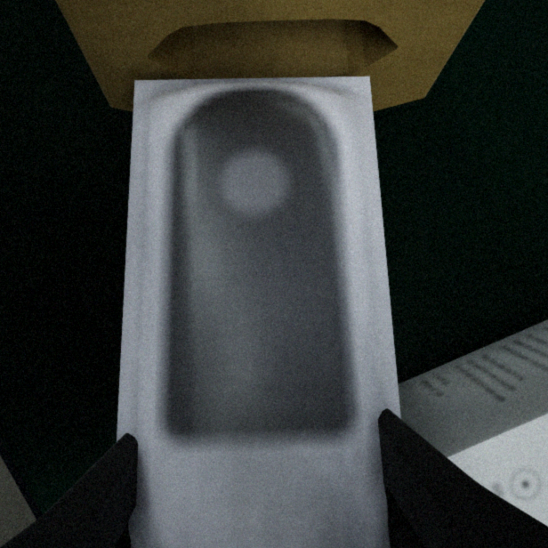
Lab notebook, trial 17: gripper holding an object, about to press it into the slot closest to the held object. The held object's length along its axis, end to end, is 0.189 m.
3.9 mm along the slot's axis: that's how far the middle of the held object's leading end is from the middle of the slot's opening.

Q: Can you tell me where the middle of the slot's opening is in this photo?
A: [273, 52]

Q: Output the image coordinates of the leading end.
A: [252, 79]

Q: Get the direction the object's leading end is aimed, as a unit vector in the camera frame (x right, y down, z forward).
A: [-0.03, -0.96, 0.29]

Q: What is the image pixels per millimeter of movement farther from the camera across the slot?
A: 2.5

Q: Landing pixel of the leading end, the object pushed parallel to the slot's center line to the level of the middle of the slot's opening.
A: [251, 64]

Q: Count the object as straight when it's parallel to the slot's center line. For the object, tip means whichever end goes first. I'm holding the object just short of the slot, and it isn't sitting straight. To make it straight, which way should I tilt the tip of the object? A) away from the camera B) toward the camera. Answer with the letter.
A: B

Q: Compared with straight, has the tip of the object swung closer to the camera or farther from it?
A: farther

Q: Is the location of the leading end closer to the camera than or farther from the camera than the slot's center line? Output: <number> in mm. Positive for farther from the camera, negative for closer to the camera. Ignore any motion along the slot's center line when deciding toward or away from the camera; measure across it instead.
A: 4.5

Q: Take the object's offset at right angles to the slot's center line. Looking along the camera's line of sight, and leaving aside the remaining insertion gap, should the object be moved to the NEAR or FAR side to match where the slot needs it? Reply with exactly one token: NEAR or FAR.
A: NEAR

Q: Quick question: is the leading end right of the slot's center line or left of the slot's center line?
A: left

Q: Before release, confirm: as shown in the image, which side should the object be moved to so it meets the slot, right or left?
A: Right

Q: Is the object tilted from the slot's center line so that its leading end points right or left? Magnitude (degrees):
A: right, 1°

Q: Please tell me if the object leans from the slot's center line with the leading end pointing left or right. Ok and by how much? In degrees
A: right, 1°
